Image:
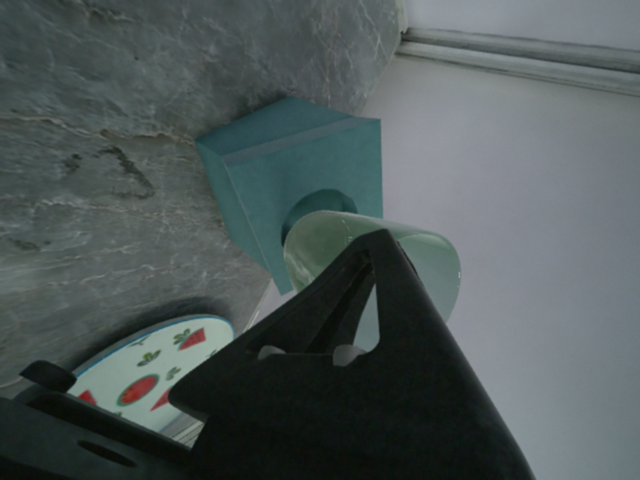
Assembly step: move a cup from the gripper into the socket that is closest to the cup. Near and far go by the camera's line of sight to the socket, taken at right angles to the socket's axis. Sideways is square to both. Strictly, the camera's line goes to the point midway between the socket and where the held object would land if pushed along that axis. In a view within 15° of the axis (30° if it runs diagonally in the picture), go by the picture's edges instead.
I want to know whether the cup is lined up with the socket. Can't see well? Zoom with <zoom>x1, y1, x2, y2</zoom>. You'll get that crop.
<zoom>230, 150, 430, 350</zoom>
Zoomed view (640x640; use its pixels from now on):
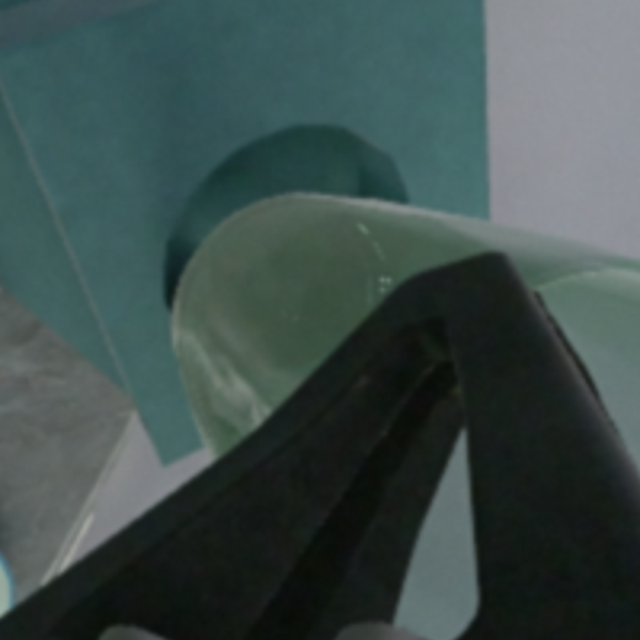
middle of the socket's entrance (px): (295, 258)
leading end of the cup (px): (284, 308)
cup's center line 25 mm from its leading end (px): (330, 347)
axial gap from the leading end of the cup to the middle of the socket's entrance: 7 mm
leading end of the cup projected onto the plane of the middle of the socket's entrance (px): (272, 295)
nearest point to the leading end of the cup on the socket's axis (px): (308, 270)
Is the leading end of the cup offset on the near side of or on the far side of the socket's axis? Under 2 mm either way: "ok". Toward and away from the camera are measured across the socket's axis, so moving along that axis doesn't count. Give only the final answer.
far side
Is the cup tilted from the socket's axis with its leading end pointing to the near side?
no
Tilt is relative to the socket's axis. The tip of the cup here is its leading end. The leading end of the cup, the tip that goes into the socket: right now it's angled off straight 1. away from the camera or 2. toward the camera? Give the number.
1
